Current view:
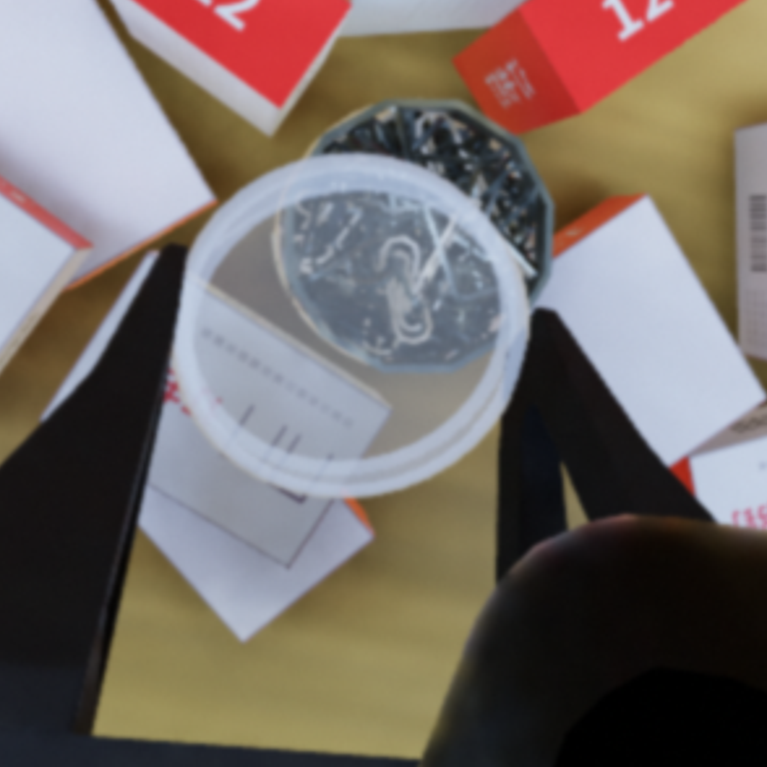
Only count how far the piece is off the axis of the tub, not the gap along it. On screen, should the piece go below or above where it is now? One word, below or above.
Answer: above
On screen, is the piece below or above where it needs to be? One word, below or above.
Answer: below
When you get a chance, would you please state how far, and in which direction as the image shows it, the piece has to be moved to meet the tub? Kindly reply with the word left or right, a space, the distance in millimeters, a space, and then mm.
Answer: right 15 mm
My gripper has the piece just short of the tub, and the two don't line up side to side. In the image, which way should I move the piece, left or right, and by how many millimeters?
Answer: Right, 15 mm
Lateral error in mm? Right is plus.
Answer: -15 mm
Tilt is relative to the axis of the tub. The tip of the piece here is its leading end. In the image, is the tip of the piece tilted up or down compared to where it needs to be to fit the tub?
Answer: up
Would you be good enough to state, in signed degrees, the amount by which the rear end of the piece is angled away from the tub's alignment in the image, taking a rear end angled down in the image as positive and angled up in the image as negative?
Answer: +16°
